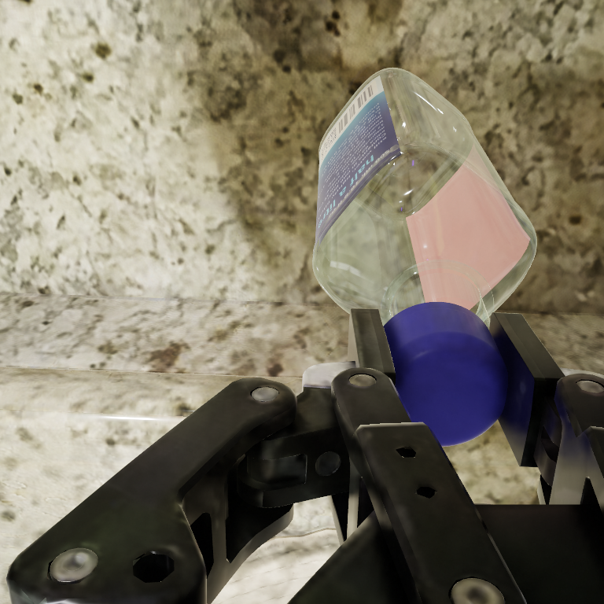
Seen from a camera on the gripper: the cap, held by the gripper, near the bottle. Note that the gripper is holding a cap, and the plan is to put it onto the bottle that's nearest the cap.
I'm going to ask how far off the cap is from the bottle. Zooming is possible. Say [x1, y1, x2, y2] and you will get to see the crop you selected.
[300, 230, 520, 450]
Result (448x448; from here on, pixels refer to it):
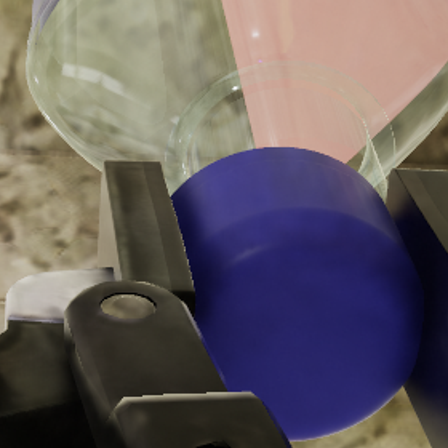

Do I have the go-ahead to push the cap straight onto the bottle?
No. Swing the cap's back end 3° left and 6° away from the camera, pivoting on its leading end. Move the cap 0.0041 m right. Then guide it straight on.

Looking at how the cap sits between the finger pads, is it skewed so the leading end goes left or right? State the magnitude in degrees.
0°

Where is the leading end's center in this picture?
(269, 258)

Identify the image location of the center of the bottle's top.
(294, 221)

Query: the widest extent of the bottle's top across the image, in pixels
201 px

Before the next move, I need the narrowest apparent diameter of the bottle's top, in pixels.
161 px

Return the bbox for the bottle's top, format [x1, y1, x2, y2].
[194, 137, 394, 300]

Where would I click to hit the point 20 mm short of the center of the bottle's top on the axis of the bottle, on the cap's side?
(318, 317)

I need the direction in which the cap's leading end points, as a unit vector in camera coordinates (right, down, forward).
[0.02, -0.41, 0.91]

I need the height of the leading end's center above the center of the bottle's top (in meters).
0.0073 m

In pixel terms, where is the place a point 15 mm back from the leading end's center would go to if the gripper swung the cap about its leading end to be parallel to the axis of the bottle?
(286, 334)

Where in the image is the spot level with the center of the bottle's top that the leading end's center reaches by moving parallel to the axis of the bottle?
(262, 225)
